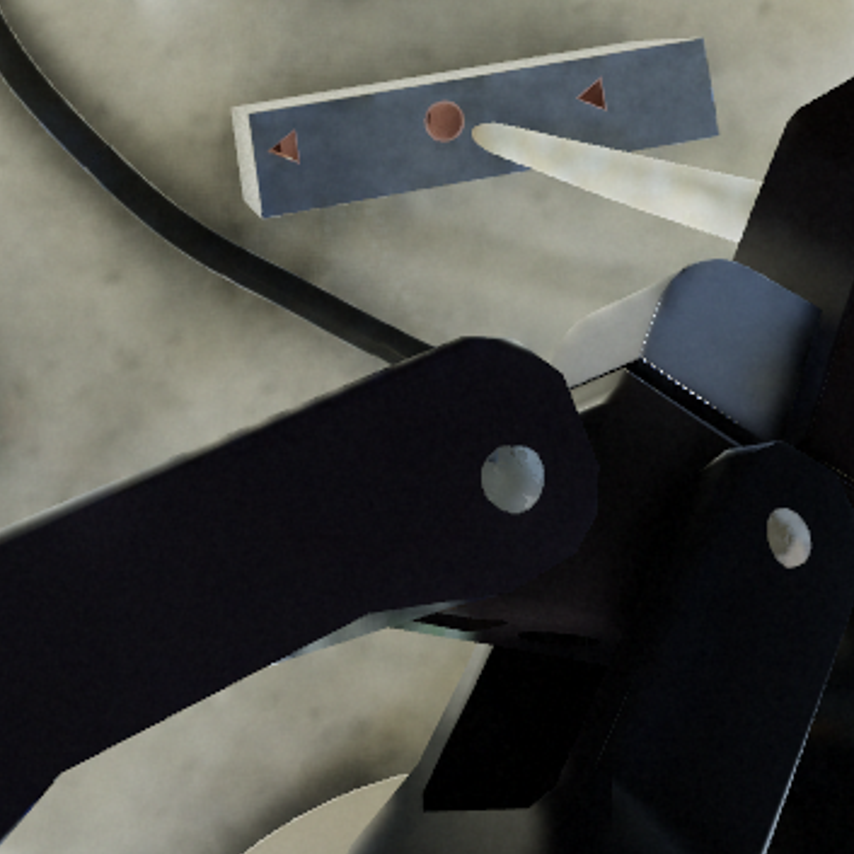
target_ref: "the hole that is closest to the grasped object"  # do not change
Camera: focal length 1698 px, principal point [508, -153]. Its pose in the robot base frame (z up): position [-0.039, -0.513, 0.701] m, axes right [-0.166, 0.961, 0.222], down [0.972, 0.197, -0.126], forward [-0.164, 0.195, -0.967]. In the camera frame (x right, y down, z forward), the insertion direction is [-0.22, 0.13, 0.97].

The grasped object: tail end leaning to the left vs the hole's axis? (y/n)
yes

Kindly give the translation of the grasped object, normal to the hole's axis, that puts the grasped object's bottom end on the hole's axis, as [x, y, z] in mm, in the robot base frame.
[-1.1, -6.2, 0.0]

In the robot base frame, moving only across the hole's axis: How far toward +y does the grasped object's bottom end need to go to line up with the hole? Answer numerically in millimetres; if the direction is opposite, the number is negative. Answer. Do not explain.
-6

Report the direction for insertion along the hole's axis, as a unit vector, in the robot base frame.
[0.00, 0.00, -1.00]

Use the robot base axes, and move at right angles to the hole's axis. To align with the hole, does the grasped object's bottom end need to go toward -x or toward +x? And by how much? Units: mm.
-x, 1 mm

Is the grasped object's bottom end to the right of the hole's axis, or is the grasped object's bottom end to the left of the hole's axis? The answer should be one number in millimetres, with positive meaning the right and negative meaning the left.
6

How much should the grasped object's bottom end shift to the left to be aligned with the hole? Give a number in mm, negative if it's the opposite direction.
6

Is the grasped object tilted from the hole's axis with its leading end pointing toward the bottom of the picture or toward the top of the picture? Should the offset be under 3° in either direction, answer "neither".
neither

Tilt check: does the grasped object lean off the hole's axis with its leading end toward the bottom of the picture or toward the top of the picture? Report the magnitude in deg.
up, 1°

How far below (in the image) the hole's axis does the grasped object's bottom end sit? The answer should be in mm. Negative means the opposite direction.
2

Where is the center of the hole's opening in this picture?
[444, 121]

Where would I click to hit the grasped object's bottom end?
[477, 132]

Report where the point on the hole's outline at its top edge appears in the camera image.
[444, 103]

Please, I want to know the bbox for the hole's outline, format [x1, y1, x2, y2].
[427, 103, 461, 139]

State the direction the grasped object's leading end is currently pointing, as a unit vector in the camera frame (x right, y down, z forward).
[-0.19, 0.11, 0.97]

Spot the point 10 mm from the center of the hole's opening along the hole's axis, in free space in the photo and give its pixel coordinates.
[454, 122]

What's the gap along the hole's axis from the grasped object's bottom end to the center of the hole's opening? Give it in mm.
Unclear when looking along the axis: roughly 0 to 19 mm. A look from the side would help.

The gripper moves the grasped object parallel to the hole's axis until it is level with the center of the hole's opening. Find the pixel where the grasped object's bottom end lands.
[474, 132]

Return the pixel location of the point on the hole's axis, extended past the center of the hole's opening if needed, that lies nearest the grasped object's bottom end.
[447, 121]

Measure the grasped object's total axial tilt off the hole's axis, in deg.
2°
